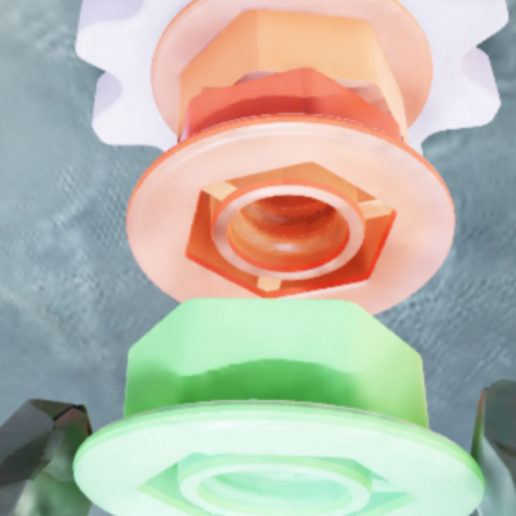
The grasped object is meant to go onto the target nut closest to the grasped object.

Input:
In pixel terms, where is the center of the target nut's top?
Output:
[288, 239]
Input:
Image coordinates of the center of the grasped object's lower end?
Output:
[272, 354]
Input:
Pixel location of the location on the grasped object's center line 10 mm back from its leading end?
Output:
[273, 465]
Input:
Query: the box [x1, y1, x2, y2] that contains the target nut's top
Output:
[127, 126, 456, 333]
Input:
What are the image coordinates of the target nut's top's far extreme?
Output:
[291, 334]
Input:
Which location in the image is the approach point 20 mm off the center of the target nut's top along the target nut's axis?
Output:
[297, 410]
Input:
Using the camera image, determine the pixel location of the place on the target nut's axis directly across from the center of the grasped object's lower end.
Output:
[296, 384]
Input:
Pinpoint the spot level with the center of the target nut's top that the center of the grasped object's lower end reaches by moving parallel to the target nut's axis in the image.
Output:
[266, 208]
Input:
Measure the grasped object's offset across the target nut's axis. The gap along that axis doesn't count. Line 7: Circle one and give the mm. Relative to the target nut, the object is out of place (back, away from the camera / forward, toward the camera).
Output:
Forward, toward the camera, 5.2 mm
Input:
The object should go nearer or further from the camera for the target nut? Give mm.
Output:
Further, 5.2 mm.
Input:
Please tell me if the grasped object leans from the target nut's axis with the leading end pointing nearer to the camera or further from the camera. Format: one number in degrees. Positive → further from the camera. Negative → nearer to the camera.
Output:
-10.3
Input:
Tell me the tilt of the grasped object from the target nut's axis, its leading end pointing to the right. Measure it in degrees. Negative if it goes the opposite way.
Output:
1.5
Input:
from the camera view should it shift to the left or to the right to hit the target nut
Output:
to the right
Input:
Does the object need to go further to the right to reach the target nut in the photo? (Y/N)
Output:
Y
